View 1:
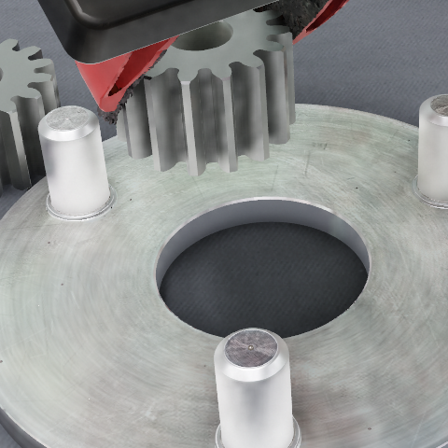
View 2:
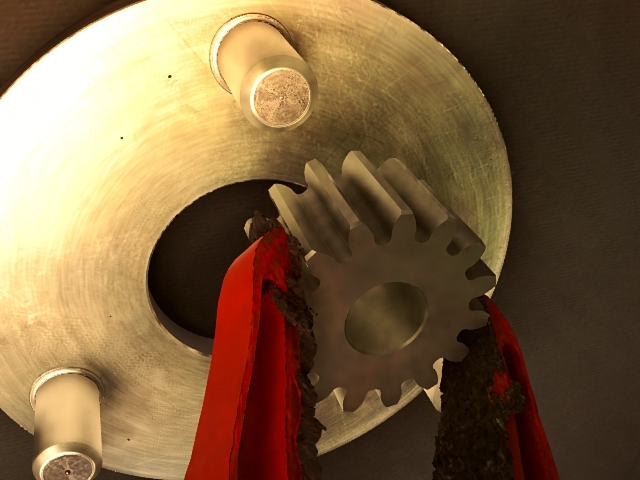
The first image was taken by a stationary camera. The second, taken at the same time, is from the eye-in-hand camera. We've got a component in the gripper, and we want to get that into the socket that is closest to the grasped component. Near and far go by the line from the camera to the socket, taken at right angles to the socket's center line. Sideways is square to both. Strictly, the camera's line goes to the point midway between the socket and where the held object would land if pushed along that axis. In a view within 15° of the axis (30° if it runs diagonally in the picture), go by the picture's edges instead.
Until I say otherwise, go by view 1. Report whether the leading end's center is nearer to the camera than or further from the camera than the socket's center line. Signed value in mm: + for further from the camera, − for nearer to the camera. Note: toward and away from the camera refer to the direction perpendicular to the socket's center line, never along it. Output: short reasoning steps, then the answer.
View 1: leading end at [207, 124], socket at [263, 263]
View 2: leading end at [341, 247], socket at [255, 275]
Let g be the gap along the axis, d the offset away from view 1's camera, and s the offset to the right in view 1
s ≈ -10.6 mm
In view 1 it looks 34.0 mm out along the axis: 0.76 g + 0.65 d + 0.01 s = 34.0
In view 2 it looks 18.1 mm across the axis (right is positive): 0.95 d + 0.3 s = 18.1
Solving: g = 25.7 mm, d = 22.4 mm
Answer: 22.4
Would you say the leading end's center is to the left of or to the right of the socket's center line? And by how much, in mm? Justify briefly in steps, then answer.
Leading end at [207, 124], socket at [263, 263]
Gap along the axis ≈ 25.8 mm
Pushed straight in, it lands at [214, 209]
Its miss has a component of 43.7 px to the left
Scale that way ≈ 4.12 px/mm
Offset = 43.7 / 4.12 = 10.6 mm
Answer: 10.6 mm left
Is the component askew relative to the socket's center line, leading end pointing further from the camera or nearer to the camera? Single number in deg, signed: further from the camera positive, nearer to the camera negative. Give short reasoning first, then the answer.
If it were straight, the component would be seen about 56° from end-on
It's seen about 56° from end-on
Its tail end leans 56 - 56 = 0°
Answer: 0
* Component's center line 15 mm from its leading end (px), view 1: [202, 71]
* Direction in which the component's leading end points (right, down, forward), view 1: [0.00, 0.83, 0.56]
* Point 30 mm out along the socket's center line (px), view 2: [285, 353]
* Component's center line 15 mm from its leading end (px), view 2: [366, 287]
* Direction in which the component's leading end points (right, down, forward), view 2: [-0.29, -0.49, 0.82]
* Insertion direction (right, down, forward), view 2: [-0.28, -0.50, 0.82]
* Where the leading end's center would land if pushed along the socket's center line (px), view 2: [306, 191]
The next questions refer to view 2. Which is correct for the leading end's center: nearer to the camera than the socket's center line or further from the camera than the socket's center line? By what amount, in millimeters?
15.1 mm nearer
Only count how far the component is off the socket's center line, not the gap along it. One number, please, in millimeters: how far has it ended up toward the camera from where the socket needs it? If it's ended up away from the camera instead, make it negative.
+15.1 mm
